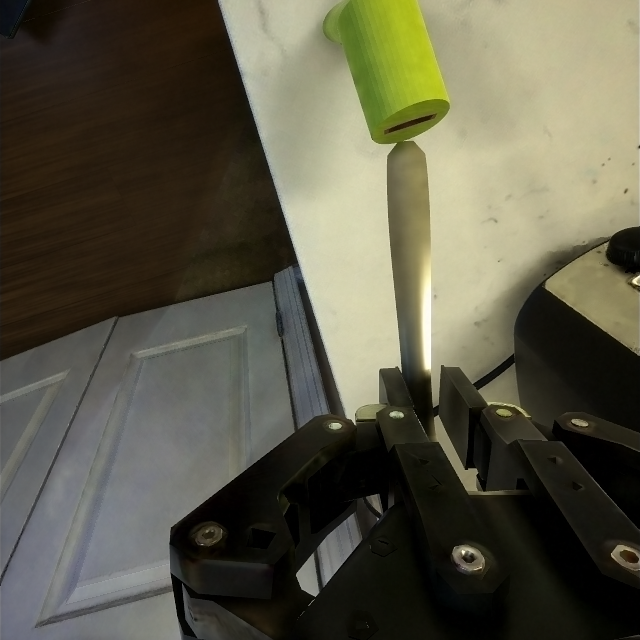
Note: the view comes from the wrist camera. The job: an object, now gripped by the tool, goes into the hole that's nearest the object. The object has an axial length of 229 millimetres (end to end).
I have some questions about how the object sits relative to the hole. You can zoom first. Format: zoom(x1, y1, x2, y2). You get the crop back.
zoom(290, 40, 530, 280)
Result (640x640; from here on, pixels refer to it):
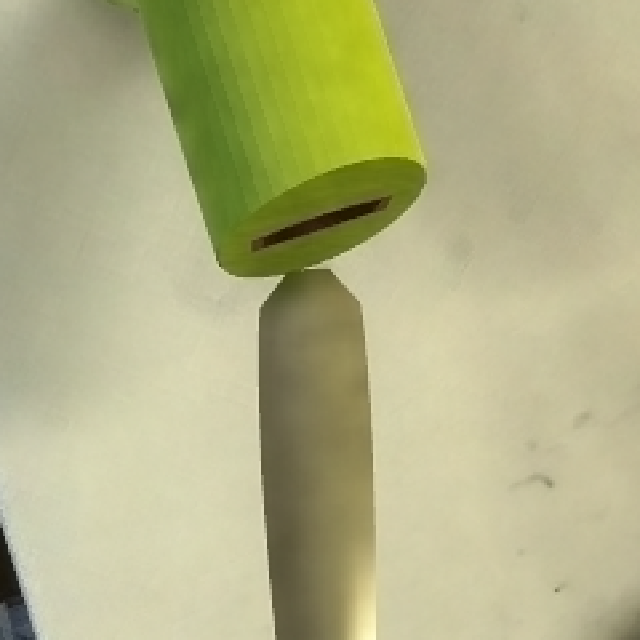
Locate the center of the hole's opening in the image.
[320, 222]
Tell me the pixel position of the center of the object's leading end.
[308, 272]
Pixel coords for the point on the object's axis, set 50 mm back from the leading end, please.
[322, 581]
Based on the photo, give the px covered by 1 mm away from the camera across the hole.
2.5
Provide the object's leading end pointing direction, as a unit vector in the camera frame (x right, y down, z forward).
[-0.03, -1.00, 0.10]
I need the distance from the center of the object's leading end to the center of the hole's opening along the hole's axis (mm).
7 mm
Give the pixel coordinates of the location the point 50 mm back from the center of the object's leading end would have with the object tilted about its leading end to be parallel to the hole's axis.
[403, 571]
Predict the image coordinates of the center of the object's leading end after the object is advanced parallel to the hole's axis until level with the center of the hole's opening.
[295, 232]
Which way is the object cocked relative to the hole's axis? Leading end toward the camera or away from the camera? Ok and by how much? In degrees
away, 9°
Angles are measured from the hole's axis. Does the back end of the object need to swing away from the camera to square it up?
Yes
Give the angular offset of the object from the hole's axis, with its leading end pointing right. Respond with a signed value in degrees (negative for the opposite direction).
13
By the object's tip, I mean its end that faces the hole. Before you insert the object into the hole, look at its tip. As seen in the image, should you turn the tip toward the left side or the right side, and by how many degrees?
The left side, 13 degrees
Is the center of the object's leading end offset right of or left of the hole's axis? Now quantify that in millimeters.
left, 4 mm
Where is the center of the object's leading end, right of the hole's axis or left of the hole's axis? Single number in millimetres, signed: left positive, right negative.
4
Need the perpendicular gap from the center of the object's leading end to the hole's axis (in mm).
4 mm
